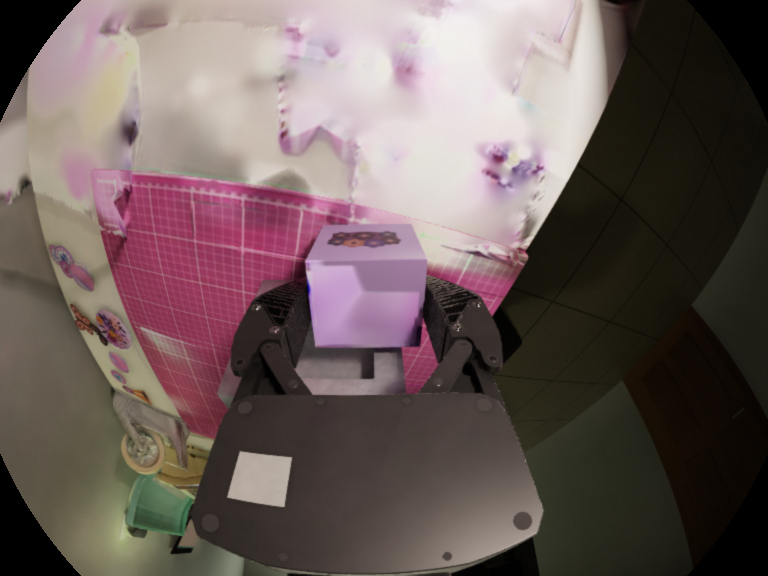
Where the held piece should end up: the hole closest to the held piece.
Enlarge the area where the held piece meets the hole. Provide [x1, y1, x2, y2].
[210, 170, 520, 480]
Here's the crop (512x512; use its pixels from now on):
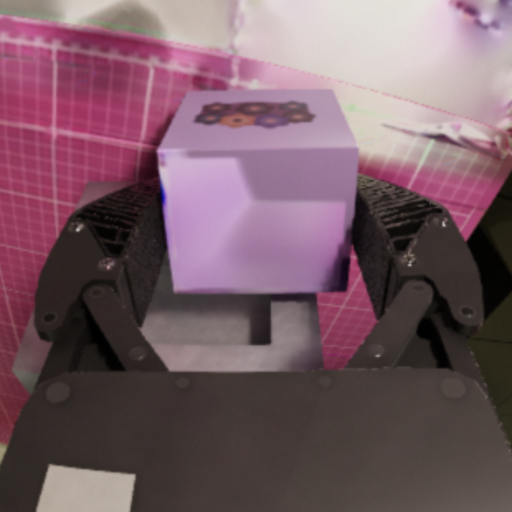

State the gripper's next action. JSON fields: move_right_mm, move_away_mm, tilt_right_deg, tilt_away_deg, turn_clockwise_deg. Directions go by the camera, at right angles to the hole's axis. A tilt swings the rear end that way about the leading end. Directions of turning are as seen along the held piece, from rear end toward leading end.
{"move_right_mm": -33.3, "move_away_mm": -7.2, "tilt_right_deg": -1, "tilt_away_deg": -9, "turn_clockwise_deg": 0}

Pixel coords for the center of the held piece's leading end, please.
(260, 246)

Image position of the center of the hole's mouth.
(187, 278)

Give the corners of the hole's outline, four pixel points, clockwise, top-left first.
(124, 225), (269, 225), (271, 345), (90, 340)

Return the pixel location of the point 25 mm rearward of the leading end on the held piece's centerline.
(259, 196)

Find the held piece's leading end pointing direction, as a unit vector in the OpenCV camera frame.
[-0.01, 0.87, 0.49]

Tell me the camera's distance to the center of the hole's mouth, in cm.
20.8 cm

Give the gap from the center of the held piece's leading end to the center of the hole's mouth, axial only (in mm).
7.8 mm

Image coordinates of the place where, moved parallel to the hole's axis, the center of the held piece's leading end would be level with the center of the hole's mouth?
(260, 259)

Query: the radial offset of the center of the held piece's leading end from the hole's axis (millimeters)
34.0 mm
